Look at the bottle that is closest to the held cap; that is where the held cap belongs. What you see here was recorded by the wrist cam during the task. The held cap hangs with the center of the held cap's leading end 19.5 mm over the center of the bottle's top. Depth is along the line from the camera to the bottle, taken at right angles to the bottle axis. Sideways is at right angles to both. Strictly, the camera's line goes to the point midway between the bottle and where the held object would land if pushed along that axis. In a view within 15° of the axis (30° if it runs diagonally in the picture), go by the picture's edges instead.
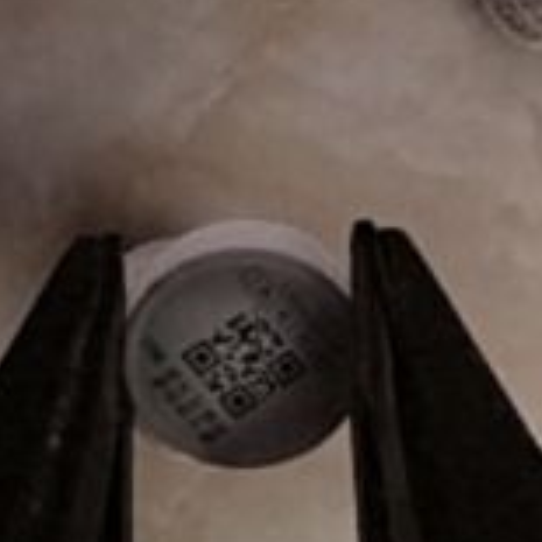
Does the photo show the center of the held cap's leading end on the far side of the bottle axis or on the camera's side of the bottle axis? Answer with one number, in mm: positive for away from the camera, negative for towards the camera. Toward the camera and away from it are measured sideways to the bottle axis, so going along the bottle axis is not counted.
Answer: -10.4
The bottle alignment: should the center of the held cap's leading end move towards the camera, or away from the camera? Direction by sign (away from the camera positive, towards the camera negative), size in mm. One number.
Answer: 10.4
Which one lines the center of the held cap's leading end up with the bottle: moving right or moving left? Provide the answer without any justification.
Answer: Left
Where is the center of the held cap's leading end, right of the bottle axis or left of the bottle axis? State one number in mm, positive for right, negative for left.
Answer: 7.4
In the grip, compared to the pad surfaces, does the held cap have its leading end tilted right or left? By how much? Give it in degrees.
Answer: Right, 1°
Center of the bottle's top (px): (211, 388)
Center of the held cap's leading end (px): (245, 329)
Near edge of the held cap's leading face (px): (187, 233)
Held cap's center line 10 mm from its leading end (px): (244, 359)
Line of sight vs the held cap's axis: 18°
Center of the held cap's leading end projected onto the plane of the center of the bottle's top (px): (220, 297)
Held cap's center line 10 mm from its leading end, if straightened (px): (262, 350)
